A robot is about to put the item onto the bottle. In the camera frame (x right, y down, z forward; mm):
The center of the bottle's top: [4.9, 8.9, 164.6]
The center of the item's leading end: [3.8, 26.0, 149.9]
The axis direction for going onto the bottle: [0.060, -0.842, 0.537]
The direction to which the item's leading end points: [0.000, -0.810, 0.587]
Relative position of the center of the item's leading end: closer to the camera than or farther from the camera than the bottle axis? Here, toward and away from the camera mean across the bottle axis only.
closer
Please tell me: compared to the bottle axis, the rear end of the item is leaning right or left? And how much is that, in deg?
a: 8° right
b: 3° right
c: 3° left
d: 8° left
b
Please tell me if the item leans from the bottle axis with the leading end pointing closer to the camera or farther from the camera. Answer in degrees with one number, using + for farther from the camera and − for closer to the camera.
3
